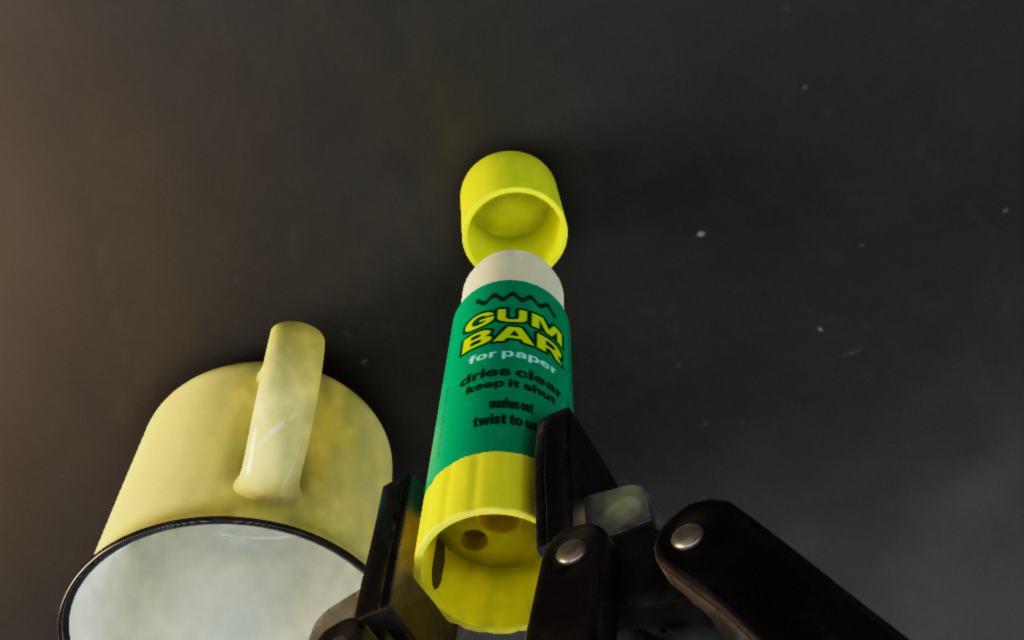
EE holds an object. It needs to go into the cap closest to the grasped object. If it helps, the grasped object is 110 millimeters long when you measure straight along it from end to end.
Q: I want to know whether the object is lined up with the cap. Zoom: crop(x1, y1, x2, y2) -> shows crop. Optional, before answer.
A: crop(250, 40, 790, 580)
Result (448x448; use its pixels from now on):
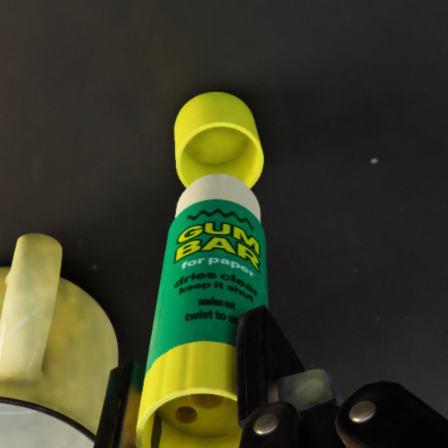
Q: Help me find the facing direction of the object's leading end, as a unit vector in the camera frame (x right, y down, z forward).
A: [0.03, -0.48, 0.88]
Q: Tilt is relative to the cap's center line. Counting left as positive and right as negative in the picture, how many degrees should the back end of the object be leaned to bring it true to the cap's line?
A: -5°
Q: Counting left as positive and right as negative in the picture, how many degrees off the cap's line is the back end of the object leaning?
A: 5°
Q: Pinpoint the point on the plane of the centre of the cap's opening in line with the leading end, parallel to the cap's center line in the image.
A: (213, 172)
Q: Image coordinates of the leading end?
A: (218, 207)
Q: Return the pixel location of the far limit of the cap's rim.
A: (224, 197)
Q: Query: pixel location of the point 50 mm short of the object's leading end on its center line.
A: (213, 290)
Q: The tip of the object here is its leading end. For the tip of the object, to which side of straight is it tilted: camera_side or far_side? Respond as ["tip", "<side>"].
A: ["tip", "far_side"]
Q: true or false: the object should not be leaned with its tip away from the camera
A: true
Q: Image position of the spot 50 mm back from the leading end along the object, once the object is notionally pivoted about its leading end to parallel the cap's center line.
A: (231, 298)
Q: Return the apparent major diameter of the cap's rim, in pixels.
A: 79 px
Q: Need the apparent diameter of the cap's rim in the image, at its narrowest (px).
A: 69 px
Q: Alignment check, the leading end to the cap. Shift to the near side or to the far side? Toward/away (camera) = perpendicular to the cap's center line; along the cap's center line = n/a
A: Near side
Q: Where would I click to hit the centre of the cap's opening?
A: (219, 162)
